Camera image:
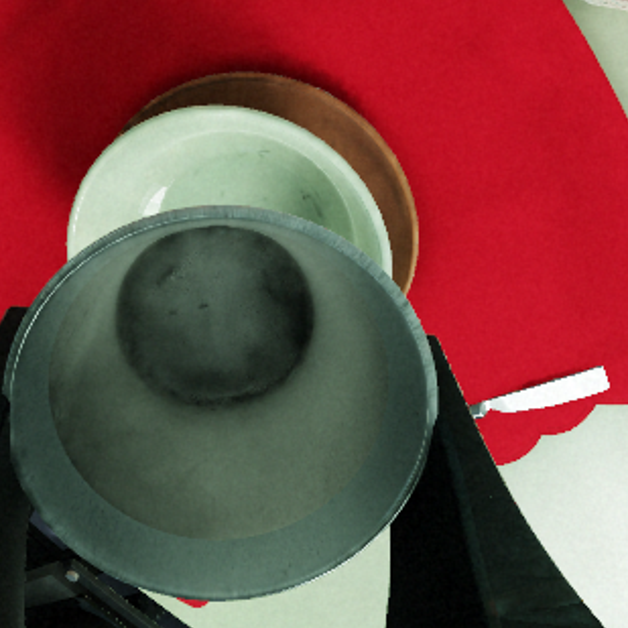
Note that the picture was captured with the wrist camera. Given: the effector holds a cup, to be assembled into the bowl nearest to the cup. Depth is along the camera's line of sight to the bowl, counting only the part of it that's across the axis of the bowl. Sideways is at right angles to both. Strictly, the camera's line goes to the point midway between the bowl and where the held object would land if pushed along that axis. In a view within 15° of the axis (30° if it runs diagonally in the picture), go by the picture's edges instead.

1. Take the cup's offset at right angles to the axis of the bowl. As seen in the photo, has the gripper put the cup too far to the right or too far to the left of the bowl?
It has put it too far to the right.

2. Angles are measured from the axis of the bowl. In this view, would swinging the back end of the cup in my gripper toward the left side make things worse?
No

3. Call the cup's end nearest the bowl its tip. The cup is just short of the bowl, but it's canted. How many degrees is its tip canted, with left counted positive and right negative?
+6.7°

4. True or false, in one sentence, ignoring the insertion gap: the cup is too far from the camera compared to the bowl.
False, it is not too far from the camera.

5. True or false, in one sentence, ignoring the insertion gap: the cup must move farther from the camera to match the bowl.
True, it must move farther from the camera.

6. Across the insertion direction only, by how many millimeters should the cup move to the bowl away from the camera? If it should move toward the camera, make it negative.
+11 mm

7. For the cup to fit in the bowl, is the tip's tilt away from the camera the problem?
Yes
